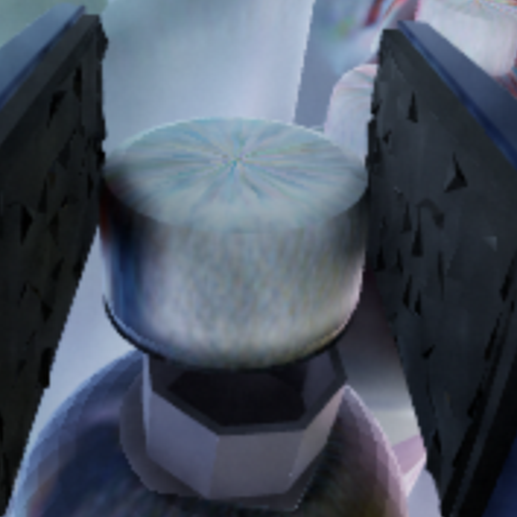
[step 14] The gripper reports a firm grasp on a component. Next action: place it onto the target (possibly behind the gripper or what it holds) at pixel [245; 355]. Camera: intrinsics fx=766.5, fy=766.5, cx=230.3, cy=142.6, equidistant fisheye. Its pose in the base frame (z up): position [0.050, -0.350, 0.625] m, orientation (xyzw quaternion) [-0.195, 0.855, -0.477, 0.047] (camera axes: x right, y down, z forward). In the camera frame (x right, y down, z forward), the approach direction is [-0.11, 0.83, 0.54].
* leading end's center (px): [230, 291]
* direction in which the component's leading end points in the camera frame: [-0.03, 0.91, 0.40]
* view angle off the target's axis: 42°
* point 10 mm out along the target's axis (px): [255, 300]
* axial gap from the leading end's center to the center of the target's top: 6.4 mm
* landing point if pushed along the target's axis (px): [225, 326]
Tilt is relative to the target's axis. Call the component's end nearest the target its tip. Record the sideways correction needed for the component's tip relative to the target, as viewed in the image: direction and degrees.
Left, 6°
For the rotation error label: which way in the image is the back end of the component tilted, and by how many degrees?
Left, 6°
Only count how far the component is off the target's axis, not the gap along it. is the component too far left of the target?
yes
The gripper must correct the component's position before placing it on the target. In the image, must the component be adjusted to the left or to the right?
To the right
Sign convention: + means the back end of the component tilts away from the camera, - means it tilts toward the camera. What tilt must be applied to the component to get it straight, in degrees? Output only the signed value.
-8
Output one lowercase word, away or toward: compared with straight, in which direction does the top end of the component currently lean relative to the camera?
away
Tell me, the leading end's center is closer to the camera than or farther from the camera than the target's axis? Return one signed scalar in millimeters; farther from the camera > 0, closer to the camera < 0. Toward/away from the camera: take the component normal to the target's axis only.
4.4
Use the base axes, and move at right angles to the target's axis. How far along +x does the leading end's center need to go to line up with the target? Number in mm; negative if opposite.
-4.2
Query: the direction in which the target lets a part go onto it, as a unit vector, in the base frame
[0.00, 0.00, -1.00]
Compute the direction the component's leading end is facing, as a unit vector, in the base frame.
[-0.13, 0.12, -0.98]
